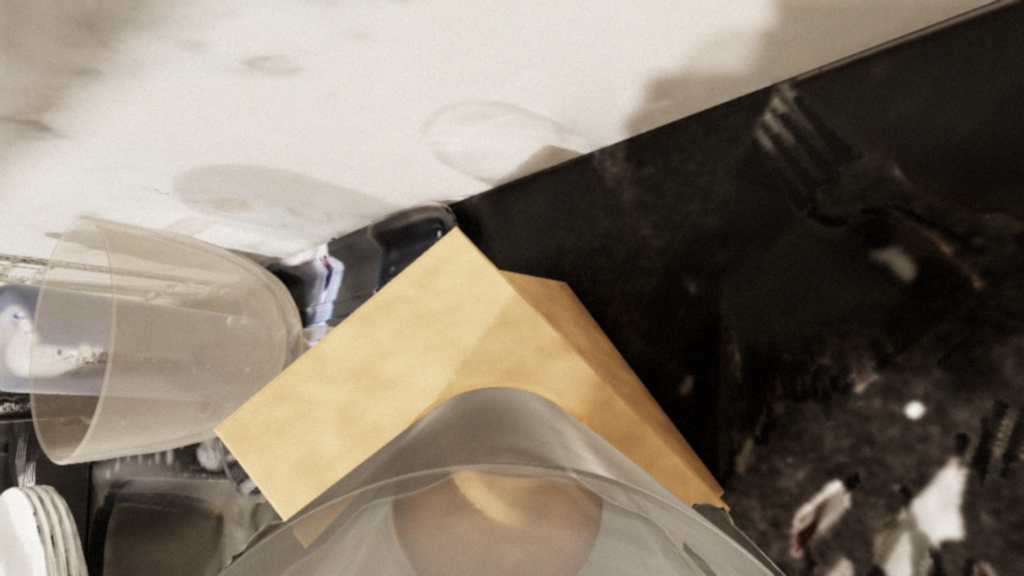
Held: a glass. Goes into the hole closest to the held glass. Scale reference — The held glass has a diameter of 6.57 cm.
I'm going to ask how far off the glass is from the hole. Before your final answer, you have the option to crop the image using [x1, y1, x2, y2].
[280, 136, 720, 576]
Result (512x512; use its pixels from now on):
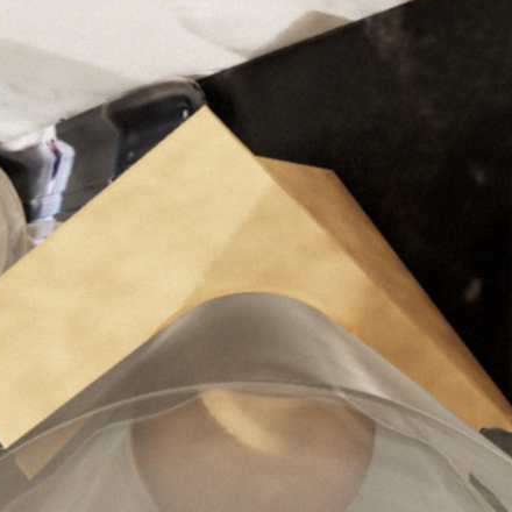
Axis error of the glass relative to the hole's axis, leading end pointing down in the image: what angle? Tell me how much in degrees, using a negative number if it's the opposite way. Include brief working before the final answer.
Leading end at [253, 423]
50 mm back along its center line: [253, 479]
If it were straight, that would be at [249, 433]
The difference has a component of 46.8 px down in the image
At about 5.79 px/mm, that's 46.8 / 5.79 = 8.1 mm
Its back end leans asin(8.1 / 50) = 9° that way, so its leading end points up in the image
Answer: -9
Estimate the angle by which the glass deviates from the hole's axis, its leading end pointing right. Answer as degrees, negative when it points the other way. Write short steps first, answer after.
Leading end at [253, 423]
50 mm back along its center line: [253, 479]
If it were straight, that would be at [249, 433]
The difference has a component of 3.7 px right
At about 5.42 px/mm, that's 3.7 / 5.42 = 0.7 mm
Its back end leans asin(0.7 / 50) = 1° that way, so its leading end points left
Answer: -1
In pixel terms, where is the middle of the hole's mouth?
[255, 423]
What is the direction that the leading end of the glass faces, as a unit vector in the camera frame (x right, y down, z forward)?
[-0.02, 0.13, 0.99]
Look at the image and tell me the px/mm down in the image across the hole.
4.1
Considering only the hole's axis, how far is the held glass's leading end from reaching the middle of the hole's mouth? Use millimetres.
Hard to tell when looking along the axis: about 0 to 17 mm. A side view would settle it.
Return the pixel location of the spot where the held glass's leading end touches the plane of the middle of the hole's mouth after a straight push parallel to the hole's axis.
[253, 422]
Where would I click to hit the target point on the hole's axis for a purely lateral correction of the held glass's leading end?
[254, 424]
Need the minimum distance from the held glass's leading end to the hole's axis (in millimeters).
0.4
